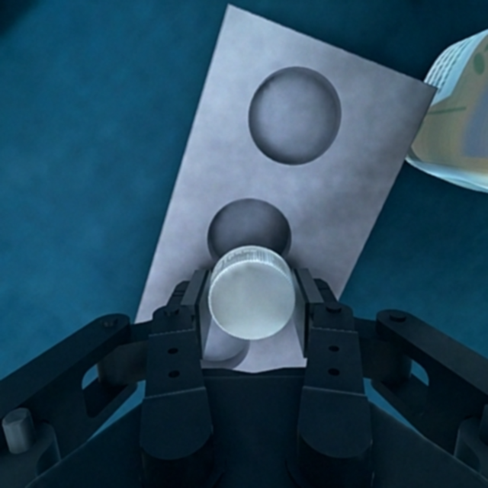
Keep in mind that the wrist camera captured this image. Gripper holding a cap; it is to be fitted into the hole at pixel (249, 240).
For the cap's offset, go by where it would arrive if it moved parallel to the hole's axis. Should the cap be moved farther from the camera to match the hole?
No

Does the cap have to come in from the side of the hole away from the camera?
Yes

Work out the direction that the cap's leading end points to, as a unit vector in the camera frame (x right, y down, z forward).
[0.02, -0.28, 0.96]

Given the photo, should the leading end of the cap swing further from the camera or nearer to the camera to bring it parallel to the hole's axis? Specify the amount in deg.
nearer, 1°

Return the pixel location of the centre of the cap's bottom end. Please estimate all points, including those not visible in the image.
(251, 284)

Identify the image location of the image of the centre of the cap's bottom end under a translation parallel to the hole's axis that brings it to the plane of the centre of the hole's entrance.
(251, 280)

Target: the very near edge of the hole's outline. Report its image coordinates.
(247, 198)
